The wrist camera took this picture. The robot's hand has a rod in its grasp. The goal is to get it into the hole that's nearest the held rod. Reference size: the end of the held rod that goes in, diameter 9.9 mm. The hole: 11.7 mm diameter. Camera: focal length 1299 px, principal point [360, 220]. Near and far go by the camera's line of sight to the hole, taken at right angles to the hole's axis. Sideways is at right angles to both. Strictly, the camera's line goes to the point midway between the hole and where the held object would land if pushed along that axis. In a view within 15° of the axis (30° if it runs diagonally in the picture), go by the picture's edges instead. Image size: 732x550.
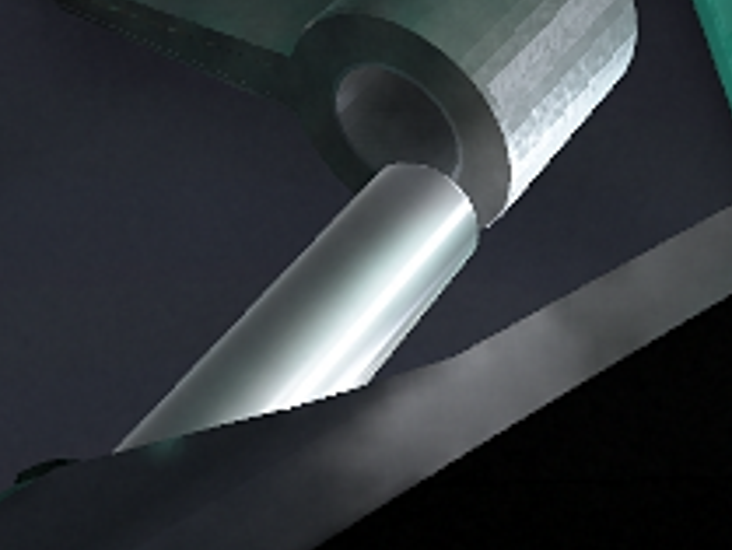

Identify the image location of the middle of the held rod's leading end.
[430, 207]
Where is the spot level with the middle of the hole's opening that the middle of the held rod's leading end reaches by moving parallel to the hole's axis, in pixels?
[438, 198]
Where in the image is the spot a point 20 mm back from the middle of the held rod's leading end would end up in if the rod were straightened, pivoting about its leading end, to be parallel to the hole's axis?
[281, 370]
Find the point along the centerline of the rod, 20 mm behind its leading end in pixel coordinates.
[292, 364]
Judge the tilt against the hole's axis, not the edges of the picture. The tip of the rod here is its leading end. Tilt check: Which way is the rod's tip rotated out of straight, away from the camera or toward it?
The tip is rotated 5° away from the camera.
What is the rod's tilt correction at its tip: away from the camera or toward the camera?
The tip needs 5° toward the camera.
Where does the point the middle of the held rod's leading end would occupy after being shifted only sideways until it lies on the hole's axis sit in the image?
[387, 138]
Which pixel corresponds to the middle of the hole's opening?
[395, 129]
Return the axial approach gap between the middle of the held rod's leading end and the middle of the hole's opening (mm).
1 mm
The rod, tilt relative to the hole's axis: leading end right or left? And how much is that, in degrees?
left, 1°
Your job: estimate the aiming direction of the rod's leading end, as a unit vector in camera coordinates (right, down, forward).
[0.53, -0.57, 0.63]
